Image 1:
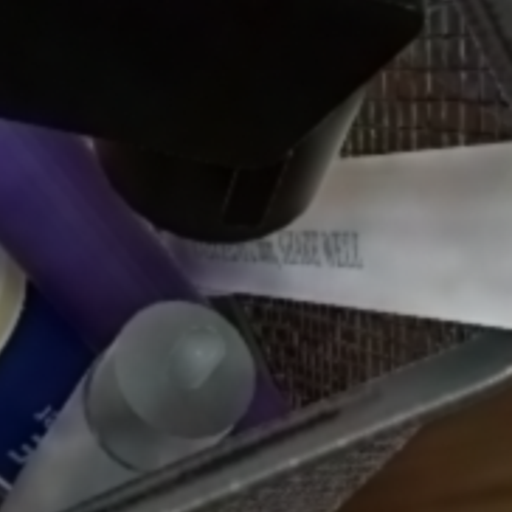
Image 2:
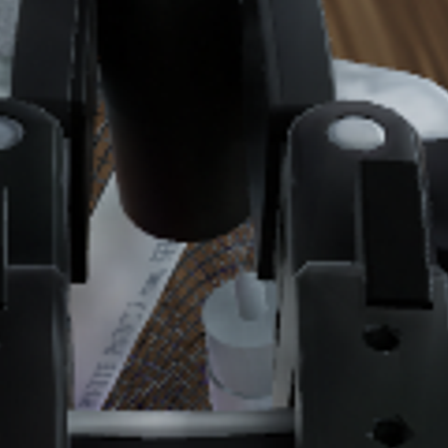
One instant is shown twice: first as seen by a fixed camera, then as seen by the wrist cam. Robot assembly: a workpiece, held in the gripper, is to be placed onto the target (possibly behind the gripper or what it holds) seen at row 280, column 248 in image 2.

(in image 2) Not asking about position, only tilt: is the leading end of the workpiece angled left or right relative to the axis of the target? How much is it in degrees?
Right, 1 degree
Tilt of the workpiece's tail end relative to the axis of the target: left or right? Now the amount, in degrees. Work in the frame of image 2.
Left, 1 degree
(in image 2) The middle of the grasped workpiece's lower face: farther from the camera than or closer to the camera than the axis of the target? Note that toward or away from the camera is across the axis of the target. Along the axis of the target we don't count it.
Farther
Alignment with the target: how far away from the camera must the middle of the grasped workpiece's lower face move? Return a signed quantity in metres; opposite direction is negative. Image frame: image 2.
-0.0013
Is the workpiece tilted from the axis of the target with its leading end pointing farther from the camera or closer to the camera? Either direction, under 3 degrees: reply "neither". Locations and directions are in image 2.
Closer
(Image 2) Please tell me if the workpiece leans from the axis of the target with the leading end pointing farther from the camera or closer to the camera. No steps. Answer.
Closer
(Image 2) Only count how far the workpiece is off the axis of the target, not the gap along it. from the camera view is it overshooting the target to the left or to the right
to the left
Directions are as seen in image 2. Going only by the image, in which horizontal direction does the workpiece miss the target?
Leftward
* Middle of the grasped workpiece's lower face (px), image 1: (211, 133)
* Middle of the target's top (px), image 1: (201, 341)
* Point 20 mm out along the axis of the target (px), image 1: (196, 245)
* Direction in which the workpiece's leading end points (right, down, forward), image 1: [-0.17, 0.24, 0.96]
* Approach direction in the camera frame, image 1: [0.03, 0.23, 0.97]
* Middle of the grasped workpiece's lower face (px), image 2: (191, 185)
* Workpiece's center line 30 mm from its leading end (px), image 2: (168, 15)
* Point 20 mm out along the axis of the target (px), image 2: (243, 213)
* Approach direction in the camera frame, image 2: [-0.01, 0.50, 0.87]
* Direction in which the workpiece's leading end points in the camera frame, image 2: [0.02, 0.66, 0.75]
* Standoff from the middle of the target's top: 0.0263 m
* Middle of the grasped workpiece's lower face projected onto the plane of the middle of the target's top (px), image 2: (203, 276)
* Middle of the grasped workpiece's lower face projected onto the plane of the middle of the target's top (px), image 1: (216, 278)
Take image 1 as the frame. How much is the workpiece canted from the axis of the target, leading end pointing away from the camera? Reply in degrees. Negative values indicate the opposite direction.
0
